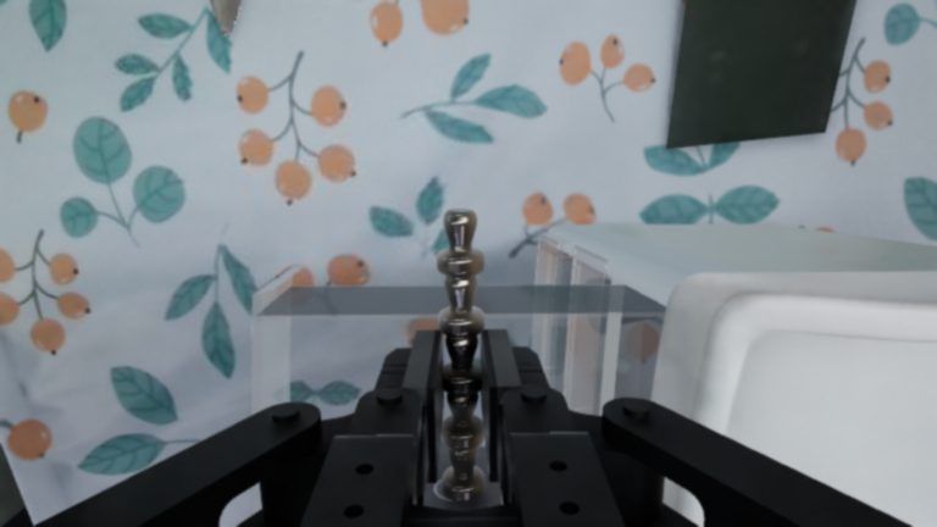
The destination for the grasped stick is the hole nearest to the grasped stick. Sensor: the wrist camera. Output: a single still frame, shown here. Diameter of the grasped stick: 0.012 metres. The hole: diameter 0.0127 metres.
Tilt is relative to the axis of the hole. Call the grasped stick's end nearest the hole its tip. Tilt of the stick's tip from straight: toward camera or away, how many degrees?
Away, 6°
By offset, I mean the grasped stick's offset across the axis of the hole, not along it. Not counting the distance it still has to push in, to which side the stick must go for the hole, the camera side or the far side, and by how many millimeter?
To the far side, 5 mm.
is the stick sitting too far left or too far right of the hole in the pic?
too far right
